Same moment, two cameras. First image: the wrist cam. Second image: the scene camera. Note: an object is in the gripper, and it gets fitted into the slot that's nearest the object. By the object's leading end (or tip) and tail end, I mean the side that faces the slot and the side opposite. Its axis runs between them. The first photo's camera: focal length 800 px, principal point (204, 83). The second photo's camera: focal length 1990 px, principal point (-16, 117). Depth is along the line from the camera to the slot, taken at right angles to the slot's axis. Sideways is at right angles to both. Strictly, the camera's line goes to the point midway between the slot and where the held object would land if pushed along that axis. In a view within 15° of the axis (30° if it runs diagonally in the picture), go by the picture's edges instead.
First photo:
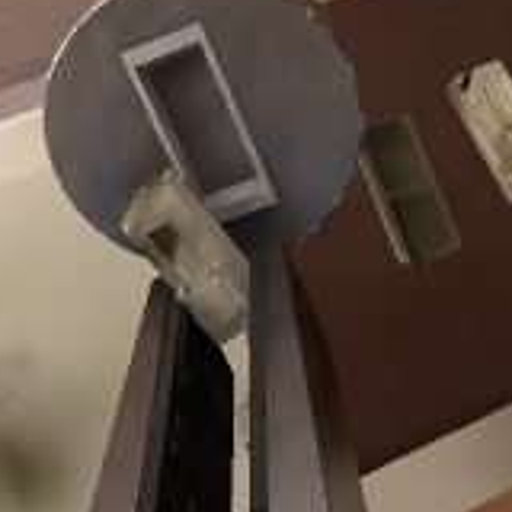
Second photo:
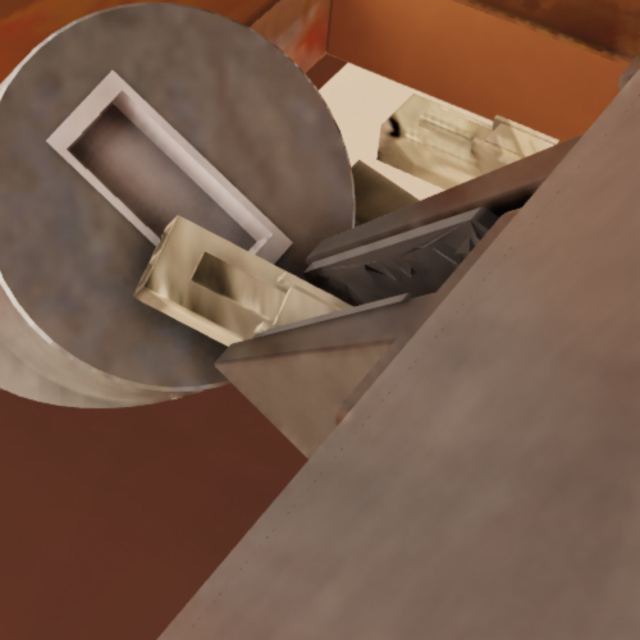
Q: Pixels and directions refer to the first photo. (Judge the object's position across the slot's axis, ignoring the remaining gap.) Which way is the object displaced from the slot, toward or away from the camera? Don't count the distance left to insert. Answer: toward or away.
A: away
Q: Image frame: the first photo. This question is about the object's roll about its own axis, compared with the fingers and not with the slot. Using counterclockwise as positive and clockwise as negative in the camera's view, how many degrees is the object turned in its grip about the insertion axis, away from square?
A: +16.1°
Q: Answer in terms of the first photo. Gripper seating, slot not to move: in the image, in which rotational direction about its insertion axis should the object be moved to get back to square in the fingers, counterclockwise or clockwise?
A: Clockwise
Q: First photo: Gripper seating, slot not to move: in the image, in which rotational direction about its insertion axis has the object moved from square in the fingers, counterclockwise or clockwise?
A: Counterclockwise
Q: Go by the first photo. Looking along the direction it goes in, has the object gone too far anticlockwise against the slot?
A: Yes
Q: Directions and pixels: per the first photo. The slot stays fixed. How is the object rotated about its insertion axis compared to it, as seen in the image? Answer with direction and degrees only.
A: counterclockwise 15.6 degrees
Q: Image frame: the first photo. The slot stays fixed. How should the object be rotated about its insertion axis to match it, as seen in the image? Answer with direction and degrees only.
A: clockwise 15.6 degrees
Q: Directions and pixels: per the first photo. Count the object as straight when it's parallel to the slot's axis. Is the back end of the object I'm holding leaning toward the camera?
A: Yes.
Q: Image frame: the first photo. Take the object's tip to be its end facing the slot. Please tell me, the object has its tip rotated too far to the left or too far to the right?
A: Too far to the right.
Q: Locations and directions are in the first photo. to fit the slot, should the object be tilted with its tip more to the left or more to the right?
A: left
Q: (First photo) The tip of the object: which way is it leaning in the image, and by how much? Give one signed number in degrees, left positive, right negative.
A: -2.6°
